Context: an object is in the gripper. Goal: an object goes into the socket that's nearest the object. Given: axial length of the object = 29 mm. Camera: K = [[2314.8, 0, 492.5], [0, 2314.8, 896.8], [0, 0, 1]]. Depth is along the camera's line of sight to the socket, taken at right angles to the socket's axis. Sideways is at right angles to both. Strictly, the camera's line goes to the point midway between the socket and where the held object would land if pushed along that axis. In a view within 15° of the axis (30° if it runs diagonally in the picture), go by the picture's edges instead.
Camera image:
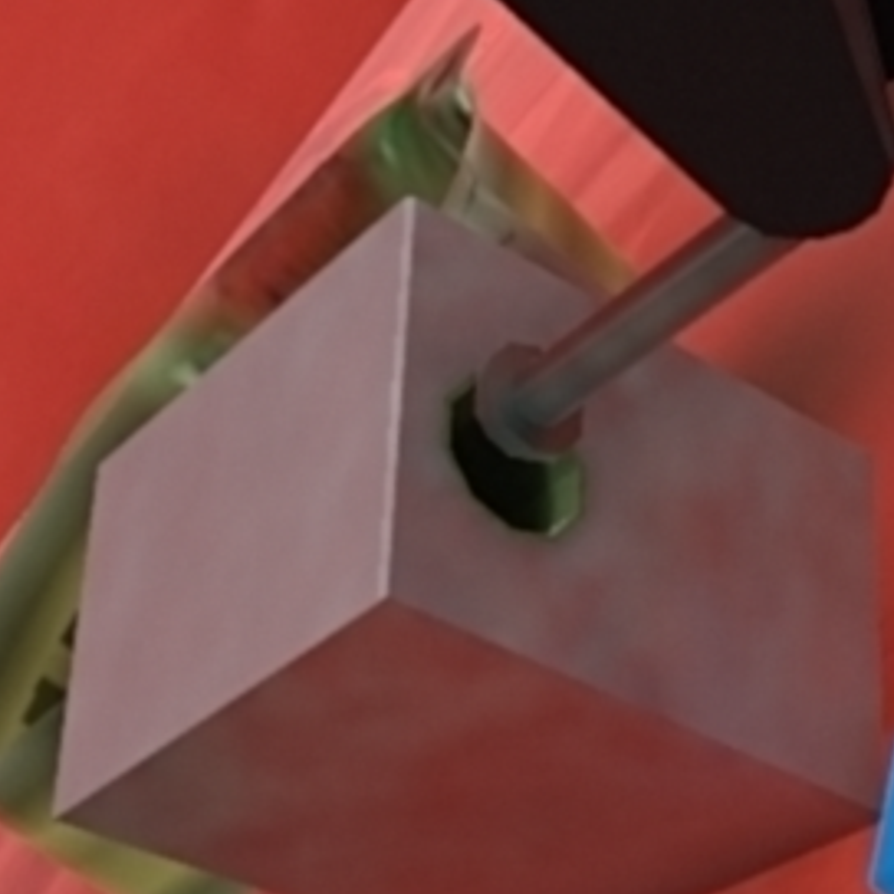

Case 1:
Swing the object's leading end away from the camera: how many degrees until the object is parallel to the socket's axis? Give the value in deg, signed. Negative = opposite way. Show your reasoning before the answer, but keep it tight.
Leading end at [507, 419]
10 mm back along its center line: [631, 326]
If it were straight, that would be at [636, 327]
The difference has a component of 3.2 px nearer to the camera
At about 12.48 px/mm, that's 3.2 / 12.48 = 0.3 mm
Its tail end leans asin(0.3 / 10) = 2° that way, so its leading end points further from the camera
Final answer: -2
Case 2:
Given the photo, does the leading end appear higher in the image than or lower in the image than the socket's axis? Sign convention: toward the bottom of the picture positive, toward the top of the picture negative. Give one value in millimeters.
-1.9
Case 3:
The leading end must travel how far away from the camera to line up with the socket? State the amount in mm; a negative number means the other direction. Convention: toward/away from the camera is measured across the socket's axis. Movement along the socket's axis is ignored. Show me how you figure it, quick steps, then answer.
Leading end at [507, 419], socket at [515, 457]
Gap along the axis ≈ 2.4 mm
Pushed straight in, it lands at [480, 439]
Its miss has a component of 19.1 px nearer to the camera
Scale that way ≈ 12.48 px/mm
Offset = 19.1 / 12.48 = 1.5 mm
Final answer: 1.5
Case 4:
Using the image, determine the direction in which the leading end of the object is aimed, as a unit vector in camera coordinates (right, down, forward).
[-0.60, 0.30, 0.75]
